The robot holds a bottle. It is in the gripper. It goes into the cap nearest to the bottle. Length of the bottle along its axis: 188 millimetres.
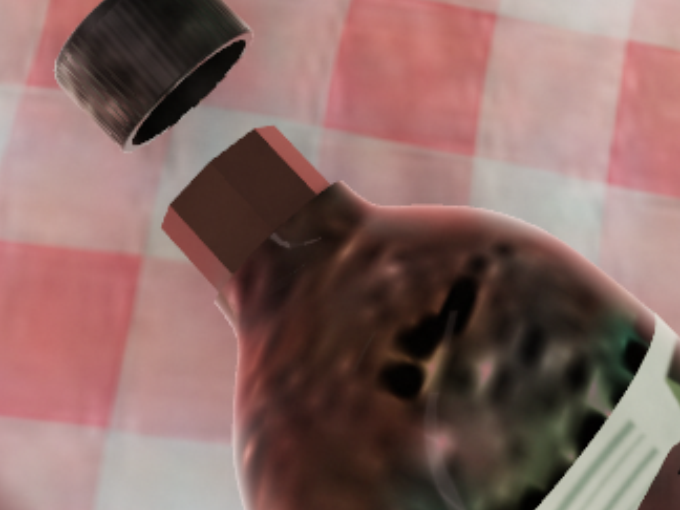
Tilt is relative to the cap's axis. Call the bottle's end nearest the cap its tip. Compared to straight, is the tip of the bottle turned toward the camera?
No
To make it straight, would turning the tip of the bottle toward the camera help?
Yes
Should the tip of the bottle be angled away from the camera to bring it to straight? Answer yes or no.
no
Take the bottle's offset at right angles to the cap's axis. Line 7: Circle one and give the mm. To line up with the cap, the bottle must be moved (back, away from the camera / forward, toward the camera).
Back, away from the camera, 4.4 mm
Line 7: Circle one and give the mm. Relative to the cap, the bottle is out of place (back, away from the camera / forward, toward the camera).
Forward, toward the camera, 4.4 mm
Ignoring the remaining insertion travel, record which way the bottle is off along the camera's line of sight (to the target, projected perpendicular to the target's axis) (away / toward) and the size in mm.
Toward, 4.4 mm
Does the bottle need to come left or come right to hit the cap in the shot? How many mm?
Right, 5.9 mm
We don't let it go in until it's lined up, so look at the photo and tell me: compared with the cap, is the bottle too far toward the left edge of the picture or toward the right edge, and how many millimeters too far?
Toward the left edge, 5.9 mm
